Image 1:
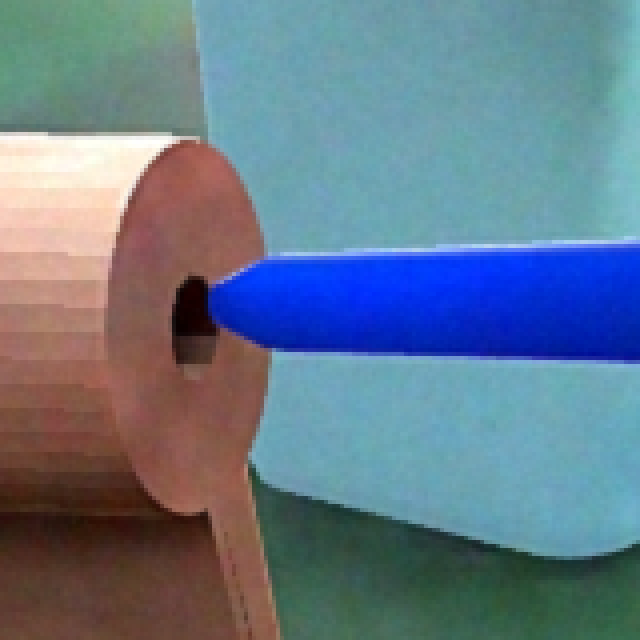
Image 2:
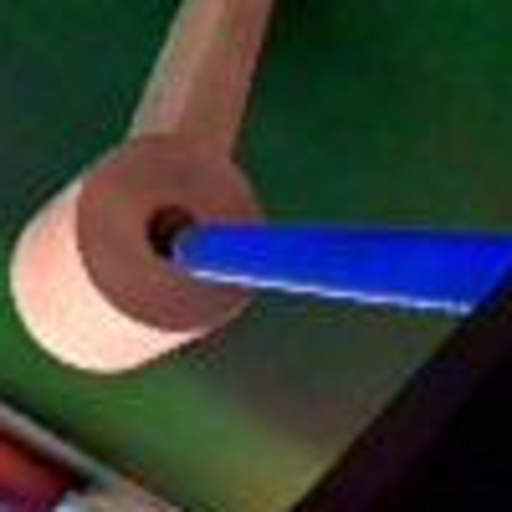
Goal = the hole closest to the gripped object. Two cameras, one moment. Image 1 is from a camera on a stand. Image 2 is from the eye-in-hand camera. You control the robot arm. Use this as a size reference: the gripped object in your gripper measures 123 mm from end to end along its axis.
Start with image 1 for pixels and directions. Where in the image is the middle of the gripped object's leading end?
(223, 303)
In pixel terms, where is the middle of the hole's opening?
(194, 327)
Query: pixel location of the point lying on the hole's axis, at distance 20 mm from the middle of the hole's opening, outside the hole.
(464, 334)
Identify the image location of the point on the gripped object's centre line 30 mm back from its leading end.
(577, 301)
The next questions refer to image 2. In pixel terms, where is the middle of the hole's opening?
(173, 232)
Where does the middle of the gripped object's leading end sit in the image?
(183, 247)
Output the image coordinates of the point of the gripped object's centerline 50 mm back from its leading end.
(438, 267)
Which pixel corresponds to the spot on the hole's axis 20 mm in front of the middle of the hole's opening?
(230, 193)
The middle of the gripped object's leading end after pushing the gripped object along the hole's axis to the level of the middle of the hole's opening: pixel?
(174, 253)
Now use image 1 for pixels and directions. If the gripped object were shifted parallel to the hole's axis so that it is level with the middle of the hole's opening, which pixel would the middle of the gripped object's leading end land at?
(181, 302)
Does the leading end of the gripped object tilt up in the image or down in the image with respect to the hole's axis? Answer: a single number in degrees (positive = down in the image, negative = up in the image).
1
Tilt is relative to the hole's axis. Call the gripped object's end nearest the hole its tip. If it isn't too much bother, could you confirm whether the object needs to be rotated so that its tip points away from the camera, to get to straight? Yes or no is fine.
No
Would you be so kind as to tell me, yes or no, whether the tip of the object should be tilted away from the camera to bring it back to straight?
No
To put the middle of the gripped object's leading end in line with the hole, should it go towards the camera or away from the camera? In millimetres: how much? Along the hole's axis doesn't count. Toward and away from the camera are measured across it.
Away, 2.1 mm
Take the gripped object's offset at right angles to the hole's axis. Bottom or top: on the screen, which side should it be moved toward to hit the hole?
bottom
